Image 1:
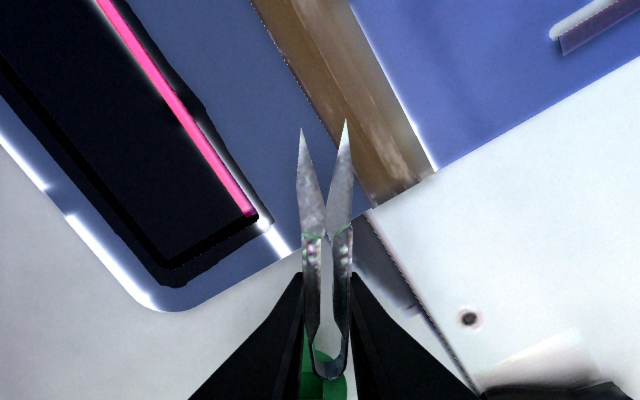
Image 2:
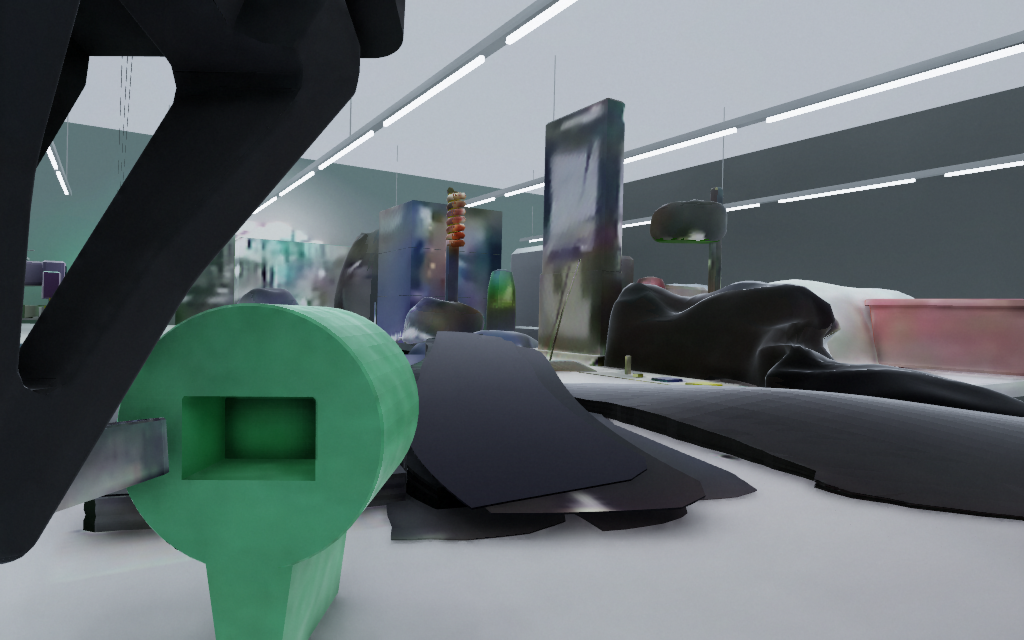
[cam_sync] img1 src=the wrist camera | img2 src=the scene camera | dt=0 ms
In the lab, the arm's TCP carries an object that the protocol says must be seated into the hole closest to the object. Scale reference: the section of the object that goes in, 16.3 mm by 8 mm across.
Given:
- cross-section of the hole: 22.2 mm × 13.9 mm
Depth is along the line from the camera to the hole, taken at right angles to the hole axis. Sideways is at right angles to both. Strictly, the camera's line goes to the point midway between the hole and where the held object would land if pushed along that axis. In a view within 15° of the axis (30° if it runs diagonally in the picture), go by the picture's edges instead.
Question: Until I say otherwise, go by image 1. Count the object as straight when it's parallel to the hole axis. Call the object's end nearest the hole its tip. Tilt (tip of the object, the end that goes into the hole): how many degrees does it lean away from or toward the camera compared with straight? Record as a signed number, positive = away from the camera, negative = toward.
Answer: 5°

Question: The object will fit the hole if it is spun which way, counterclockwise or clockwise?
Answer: clockwise

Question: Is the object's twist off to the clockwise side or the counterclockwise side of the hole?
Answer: counterclockwise

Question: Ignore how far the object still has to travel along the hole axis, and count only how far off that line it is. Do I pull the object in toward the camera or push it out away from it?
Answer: Push it out away from the camera, 1 mm.

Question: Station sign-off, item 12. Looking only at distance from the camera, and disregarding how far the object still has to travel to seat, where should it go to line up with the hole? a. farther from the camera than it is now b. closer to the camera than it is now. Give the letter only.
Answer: a

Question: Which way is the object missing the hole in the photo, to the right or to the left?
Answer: It's missing it to the right.
